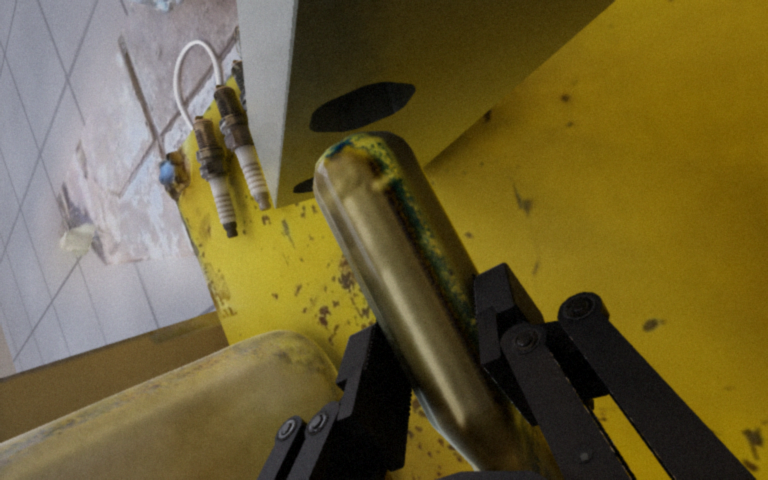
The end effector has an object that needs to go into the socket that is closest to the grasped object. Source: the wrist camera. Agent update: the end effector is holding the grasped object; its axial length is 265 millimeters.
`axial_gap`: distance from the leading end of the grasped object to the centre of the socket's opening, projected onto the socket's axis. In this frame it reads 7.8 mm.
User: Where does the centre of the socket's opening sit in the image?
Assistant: [362, 109]
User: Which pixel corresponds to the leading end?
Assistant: [347, 146]
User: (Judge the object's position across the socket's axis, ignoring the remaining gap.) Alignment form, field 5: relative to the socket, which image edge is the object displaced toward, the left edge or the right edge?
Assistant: Left edge
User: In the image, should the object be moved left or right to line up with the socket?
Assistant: Right
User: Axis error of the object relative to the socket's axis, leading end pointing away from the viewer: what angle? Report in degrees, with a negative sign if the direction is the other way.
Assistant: 5
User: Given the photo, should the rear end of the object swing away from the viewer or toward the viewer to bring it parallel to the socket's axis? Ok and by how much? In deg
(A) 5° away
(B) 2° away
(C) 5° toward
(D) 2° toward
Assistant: A
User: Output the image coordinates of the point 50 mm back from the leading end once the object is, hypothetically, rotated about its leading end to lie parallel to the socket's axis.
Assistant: [408, 328]
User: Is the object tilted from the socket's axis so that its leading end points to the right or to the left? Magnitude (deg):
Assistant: left, 9°
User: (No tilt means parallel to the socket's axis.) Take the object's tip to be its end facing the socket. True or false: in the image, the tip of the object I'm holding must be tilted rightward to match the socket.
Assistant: True
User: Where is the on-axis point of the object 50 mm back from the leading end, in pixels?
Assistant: [437, 318]
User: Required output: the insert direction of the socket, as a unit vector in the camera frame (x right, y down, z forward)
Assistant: [-0.32, -0.95, 0.05]
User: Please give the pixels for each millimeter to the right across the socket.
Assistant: 3.8
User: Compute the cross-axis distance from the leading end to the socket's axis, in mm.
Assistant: 6.6 mm
